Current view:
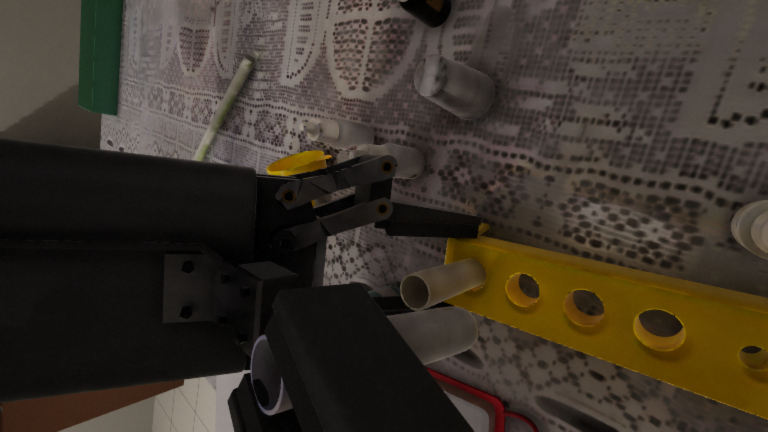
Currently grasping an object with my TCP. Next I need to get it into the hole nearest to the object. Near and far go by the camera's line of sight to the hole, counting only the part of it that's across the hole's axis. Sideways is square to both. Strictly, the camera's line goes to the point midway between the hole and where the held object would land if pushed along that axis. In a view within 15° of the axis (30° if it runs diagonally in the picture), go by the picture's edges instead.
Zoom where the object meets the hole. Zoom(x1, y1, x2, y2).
zoom(350, 220, 560, 430)
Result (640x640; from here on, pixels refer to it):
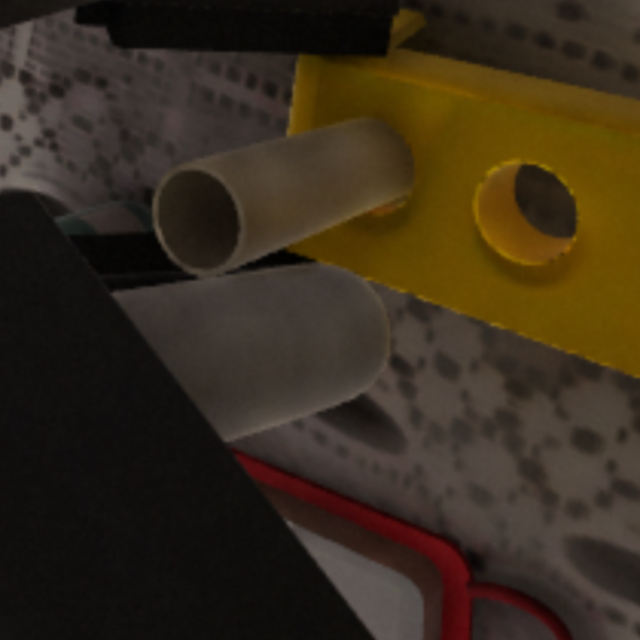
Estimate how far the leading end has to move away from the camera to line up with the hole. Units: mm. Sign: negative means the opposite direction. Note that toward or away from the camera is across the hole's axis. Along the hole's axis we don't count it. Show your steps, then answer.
Leading end at (350, 325), hole at (525, 212)
Gap along the axis ≈ 60.6 mm
Pushed straight in, it lands at (522, 226)
Its miss has a component of 9.7 px farther from the camera
Scale that way ≈ 5.83 px/mm
Offset = 9.7 / 5.83 = 1.7 mm
Final answer: -1.7
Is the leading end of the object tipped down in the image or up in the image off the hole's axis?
down
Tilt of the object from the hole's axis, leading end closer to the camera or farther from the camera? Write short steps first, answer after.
Leading end at (350, 325)
20 mm back along its center line: (240, 351)
If it were straight, that would be at (262, 376)
The difference has a component of 9.1 px farther from the camera
At about 7.46 px/mm, that's 9.1 / 7.46 = 1.2 mm
Its rear end leans asin(1.2 / 20) = 3° that way, so its leading end points closer to the camera
Final answer: closer
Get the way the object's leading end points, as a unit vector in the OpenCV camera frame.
[0.74, 0.07, 0.67]
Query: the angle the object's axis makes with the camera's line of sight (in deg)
37°
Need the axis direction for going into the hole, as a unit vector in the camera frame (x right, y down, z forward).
[0.64, -0.03, 0.77]
